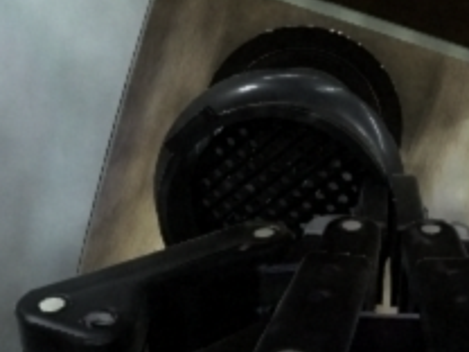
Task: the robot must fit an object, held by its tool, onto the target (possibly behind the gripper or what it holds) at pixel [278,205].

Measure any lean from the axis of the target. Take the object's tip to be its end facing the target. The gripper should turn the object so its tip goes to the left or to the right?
So the tip goes to the left.
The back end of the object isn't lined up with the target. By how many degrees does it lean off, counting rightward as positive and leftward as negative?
-9°
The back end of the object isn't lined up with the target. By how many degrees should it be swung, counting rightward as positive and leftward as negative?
+9°
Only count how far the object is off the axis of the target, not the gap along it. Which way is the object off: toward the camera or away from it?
Toward the camera, 6.5 mm.
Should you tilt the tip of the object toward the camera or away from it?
away
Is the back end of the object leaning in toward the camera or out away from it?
away
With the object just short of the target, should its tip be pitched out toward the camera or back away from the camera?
Back away from the camera
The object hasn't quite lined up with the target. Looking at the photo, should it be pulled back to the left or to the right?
It should be pulled back to the left.
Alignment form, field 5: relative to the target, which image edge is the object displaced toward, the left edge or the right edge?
Right edge
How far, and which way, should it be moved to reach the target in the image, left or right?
1.7 mm left
